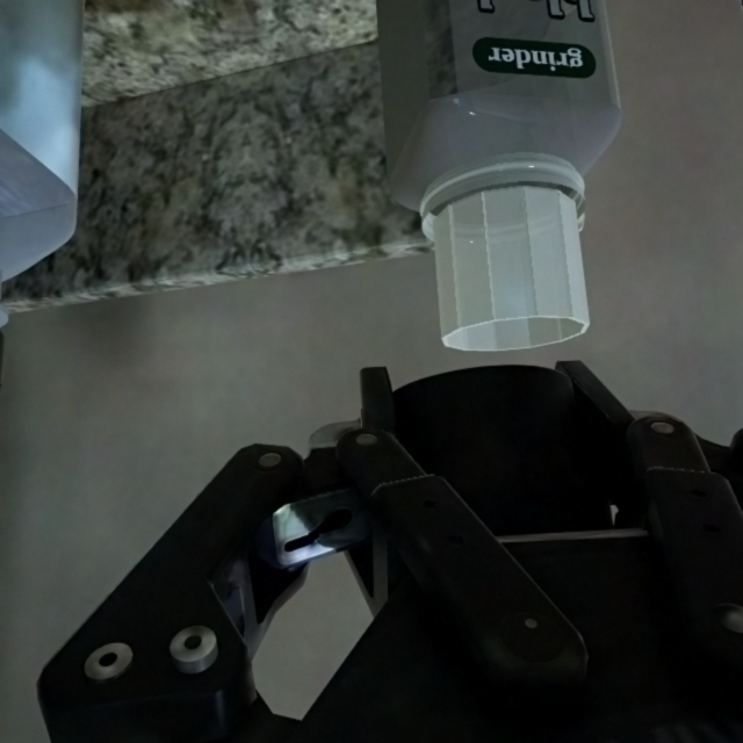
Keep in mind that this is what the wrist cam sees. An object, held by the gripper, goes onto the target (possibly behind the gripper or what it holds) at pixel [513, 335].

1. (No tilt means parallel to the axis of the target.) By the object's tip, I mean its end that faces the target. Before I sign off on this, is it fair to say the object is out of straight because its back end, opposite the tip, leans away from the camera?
No
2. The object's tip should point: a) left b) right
b
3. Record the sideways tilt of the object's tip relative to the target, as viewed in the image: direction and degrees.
Left, 3°
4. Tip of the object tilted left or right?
Left
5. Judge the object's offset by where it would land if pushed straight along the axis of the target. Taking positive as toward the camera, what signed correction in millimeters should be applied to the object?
-20.3 mm
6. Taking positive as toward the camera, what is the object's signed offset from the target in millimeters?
+20.3 mm
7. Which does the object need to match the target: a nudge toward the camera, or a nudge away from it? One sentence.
It needs a nudge away from the camera.
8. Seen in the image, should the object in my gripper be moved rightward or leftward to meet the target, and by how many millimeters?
Rightward, 11.5 mm
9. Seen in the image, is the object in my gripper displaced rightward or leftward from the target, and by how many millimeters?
Leftward, 11.5 mm
